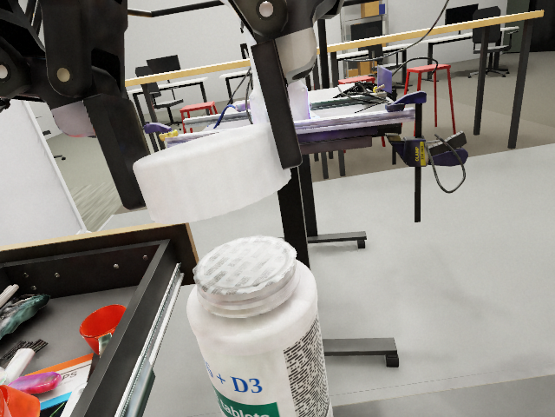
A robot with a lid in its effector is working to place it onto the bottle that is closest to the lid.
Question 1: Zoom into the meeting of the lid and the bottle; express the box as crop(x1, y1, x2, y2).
crop(90, 110, 320, 340)
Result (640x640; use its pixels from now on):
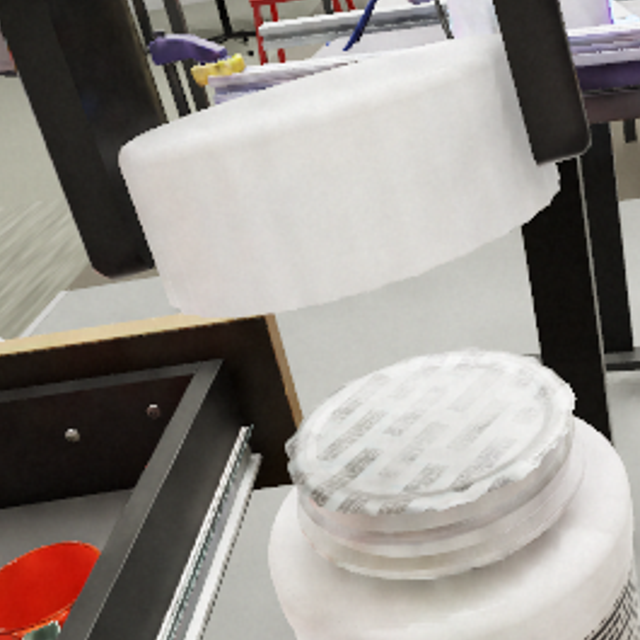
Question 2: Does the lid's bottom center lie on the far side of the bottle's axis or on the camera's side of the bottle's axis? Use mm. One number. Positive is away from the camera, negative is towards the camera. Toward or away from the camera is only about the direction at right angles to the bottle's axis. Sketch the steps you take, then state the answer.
Bottom at [368, 232], bottle at [429, 417]
Gap along the axis ≈ 28.0 mm
Pushed straight on, it lands at [411, 413]
Its miss has a component of 8.1 px away from the camera
Scale that way ≈ 3.77 px/mm
Offset = 8.1 / 3.77 = 2.1 mm
Answer: 2.1
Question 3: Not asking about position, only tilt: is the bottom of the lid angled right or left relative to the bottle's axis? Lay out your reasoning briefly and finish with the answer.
Bottom at [368, 232]
10 mm back along its center line: [344, 158]
If it were straight, that would be at [351, 159]
The difference has a component of 6.4 px left
At about 8.04 px/mm, that's 6.4 / 8.04 = 0.8 mm
Its rear end leans asin(0.8 / 10) = 5° that way, so its bottom points right
Answer: Right
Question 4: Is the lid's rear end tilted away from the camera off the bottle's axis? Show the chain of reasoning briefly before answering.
If it were straight, the lid would be seen about 69° from end-on
It's seen about 77° from end-on
Its rear end leans 77 - 69 = 8° away from the camera, so its bottom points towards the camera
Answer: Yes
